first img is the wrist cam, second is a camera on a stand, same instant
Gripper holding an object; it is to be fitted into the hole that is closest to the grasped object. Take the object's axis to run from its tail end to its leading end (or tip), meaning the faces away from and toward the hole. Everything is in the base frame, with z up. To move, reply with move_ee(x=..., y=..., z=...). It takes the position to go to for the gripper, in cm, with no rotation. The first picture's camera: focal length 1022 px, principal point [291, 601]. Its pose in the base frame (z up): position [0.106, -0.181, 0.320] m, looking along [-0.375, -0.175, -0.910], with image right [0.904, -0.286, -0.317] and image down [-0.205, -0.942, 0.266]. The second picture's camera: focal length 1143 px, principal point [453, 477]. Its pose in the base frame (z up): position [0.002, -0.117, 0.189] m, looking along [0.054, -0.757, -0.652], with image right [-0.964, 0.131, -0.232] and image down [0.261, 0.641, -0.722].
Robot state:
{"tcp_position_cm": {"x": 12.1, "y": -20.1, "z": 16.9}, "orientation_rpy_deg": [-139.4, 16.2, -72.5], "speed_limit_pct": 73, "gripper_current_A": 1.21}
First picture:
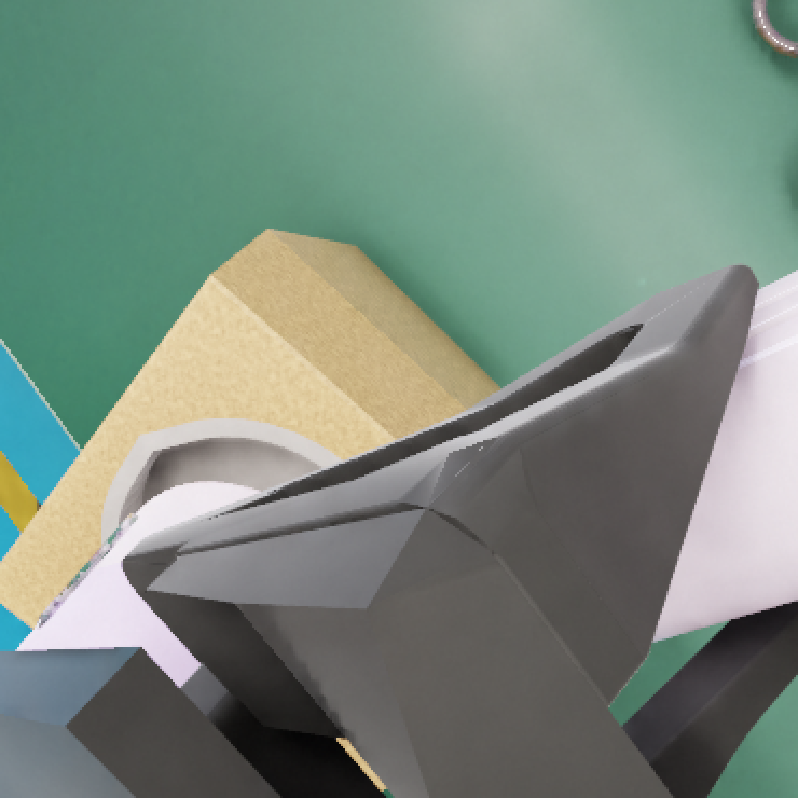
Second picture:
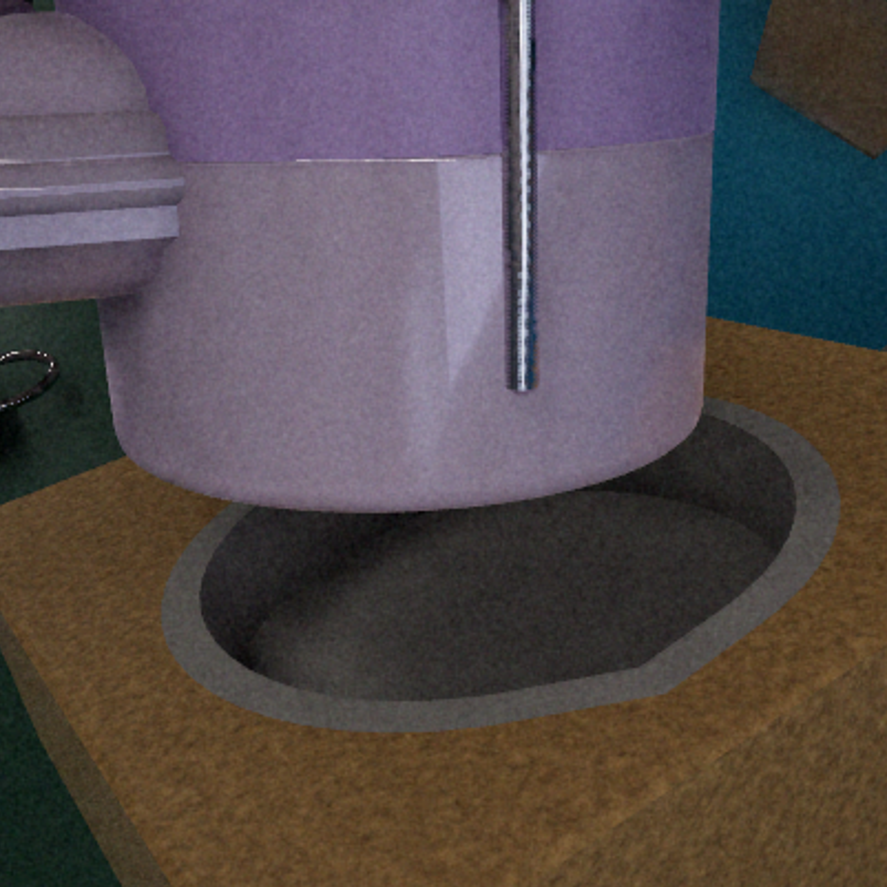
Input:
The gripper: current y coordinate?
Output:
-20.1 cm
